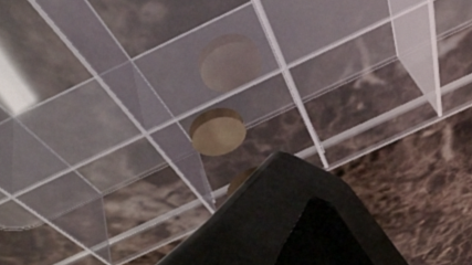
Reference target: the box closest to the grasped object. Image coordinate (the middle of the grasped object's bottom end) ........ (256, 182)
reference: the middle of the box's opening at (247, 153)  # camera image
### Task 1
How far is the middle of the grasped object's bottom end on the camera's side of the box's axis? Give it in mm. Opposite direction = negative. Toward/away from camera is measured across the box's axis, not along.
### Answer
-6.0
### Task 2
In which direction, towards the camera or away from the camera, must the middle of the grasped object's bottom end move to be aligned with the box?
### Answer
towards
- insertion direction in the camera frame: [-0.29, -0.73, 0.62]
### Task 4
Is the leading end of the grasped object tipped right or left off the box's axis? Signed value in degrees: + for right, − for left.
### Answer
1
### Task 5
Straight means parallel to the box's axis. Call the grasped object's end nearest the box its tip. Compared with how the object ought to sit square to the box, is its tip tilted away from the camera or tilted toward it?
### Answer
Away from the camera
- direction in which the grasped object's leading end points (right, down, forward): [-0.26, -0.69, 0.68]
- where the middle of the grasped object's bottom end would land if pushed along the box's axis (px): (252, 172)
